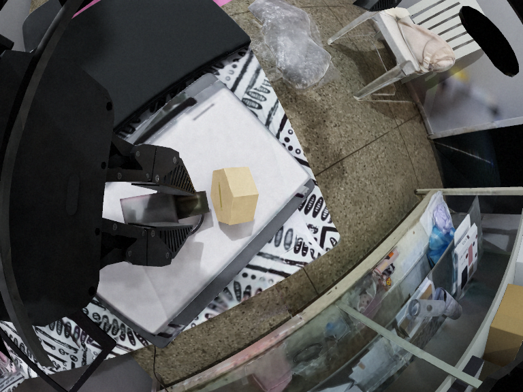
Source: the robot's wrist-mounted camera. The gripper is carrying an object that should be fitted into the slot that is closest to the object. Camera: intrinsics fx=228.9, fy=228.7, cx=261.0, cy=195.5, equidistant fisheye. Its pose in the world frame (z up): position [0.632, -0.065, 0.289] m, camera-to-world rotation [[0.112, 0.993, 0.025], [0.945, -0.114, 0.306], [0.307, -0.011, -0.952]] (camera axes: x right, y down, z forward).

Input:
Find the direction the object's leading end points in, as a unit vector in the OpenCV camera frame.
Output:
[0.77, -0.16, 0.62]

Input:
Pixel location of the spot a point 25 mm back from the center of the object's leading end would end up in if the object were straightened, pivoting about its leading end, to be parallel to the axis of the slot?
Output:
(183,204)

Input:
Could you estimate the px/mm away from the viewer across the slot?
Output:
0.4

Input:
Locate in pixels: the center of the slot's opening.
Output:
(220,196)

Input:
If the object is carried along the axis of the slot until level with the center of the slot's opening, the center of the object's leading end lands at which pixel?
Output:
(218,199)

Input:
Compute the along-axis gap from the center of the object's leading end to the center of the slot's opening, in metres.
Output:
0.0122

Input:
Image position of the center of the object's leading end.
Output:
(207,201)

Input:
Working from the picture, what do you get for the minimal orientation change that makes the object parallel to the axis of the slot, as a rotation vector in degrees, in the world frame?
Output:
[7, -1, -3]

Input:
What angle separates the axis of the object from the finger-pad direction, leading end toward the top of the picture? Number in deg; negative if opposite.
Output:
15

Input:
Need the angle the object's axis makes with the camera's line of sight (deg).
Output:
65

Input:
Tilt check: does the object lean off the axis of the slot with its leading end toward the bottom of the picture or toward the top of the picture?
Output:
Up

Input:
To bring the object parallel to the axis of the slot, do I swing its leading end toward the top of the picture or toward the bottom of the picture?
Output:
Down

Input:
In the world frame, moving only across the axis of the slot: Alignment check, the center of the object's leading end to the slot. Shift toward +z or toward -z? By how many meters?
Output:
Unclear from this view: somewhere between 0.0040 m -z and 0.0080 m +z. A closer look or another angle would help.

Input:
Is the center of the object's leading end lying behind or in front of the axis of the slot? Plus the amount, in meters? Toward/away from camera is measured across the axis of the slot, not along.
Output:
Unclear from this view: somewhere between 0.0000 m and 0.0120 m behind. I'd look again from closer, or from another side.

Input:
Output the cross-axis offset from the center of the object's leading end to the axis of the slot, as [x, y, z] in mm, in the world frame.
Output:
[-3.4, 1.3, 5.2]

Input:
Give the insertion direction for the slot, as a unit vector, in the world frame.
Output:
[0.00, 0.97, -0.24]

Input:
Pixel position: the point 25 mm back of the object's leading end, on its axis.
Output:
(184,205)

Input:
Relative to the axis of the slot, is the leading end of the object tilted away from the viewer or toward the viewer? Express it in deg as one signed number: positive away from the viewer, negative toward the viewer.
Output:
7

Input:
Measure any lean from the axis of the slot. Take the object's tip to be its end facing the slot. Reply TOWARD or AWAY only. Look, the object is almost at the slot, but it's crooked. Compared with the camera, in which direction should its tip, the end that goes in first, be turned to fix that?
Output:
TOWARD
